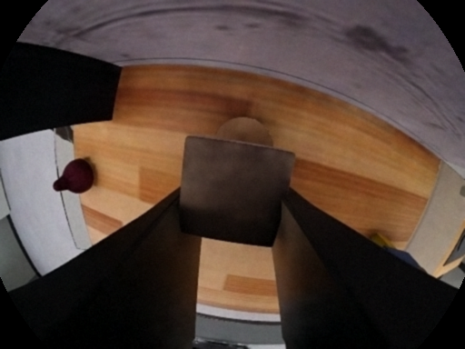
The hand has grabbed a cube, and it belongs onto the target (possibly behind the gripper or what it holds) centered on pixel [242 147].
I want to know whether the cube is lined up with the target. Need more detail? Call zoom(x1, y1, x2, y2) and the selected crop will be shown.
zoom(150, 70, 320, 240)
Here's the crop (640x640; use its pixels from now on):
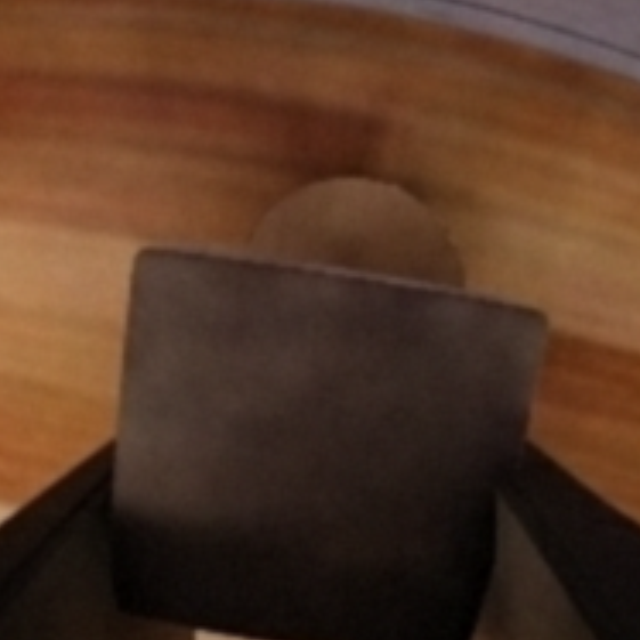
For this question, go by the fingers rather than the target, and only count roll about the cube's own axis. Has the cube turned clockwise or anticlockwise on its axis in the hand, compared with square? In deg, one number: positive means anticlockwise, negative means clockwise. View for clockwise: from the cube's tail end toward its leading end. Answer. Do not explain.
-13
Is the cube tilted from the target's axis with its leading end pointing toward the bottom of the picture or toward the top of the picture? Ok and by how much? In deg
down, 5 deg
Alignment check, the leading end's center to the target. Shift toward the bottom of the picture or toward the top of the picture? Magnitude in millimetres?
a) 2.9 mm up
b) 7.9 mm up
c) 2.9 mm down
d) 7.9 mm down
b
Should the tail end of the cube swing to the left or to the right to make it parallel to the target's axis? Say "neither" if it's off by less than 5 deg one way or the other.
neither
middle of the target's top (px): (350, 292)
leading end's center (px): (318, 429)
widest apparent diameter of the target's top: 230 px
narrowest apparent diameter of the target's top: 223 px
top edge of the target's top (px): (351, 175)
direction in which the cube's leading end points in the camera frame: [0.05, -0.23, 0.97]
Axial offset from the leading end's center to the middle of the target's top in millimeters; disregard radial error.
Unclear from nearly end-on: probably 22 to 33 mm. A look from the side would settle it.
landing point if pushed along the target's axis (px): (331, 354)
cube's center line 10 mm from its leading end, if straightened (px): (309, 477)
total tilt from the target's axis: 5 deg
